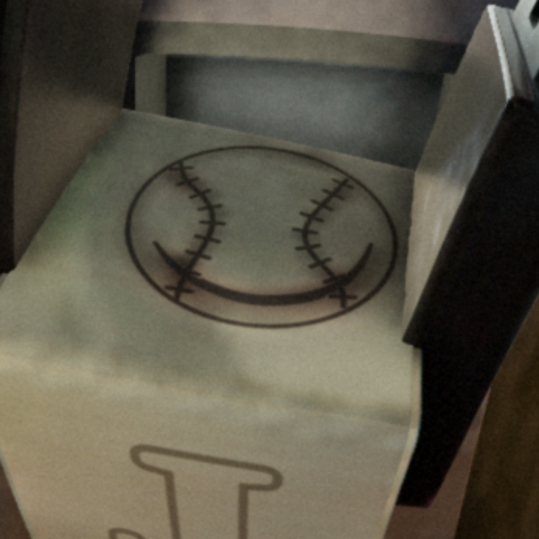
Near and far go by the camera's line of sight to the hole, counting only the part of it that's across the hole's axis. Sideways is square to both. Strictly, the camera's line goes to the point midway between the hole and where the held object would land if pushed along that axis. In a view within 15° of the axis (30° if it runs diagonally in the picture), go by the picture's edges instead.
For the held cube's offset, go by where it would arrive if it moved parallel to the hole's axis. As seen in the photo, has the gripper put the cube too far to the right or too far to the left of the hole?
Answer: It has put it too far to the left.
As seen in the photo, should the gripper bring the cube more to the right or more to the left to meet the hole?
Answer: It should bring it more to the right.
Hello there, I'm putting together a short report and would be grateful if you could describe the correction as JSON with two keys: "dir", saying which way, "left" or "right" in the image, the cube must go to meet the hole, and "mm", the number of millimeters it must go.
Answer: {"dir": "right", "mm": 3.5}
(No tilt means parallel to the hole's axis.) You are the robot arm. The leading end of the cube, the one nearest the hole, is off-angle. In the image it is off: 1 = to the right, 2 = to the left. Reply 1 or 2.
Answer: 1
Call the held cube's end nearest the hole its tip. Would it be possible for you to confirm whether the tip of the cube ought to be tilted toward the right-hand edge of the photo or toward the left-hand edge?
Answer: It ought to be tilted toward the left-hand edge.
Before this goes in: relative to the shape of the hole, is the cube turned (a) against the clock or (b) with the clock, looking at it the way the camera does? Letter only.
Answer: b
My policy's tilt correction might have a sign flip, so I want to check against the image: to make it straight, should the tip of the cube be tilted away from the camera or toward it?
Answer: The tip should be tilted away from the camera.
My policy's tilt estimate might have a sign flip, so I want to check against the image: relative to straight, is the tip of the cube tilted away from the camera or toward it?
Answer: The tip is tilted toward the camera.
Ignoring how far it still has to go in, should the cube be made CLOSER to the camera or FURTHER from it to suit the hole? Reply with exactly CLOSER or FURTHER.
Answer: CLOSER
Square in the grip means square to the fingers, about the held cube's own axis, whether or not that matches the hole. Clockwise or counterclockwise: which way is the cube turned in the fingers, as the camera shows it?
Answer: counterclockwise
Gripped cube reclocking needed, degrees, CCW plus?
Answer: -3°
